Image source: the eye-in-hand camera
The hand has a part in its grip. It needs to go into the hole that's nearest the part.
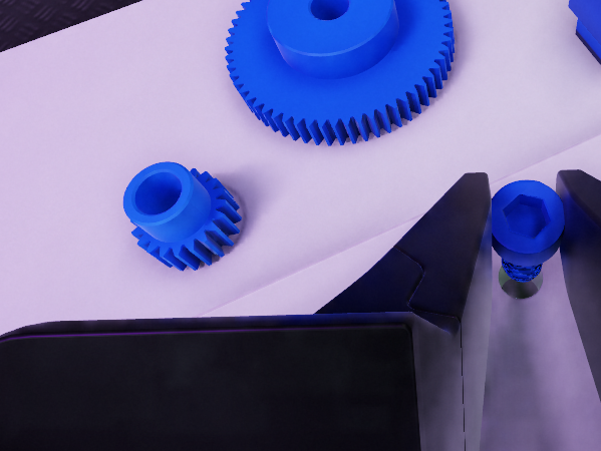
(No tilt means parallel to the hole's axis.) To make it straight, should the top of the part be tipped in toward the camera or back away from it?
It should be tipped 4 degrees back away from the camera.
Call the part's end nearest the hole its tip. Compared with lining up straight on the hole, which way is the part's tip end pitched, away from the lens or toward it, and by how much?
Away from the lens, 4°
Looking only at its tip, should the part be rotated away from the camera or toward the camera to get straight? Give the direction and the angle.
Toward the camera, 4°
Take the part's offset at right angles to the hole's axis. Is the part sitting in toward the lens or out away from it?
out
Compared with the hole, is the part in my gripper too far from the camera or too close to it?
It's too far from the camera.
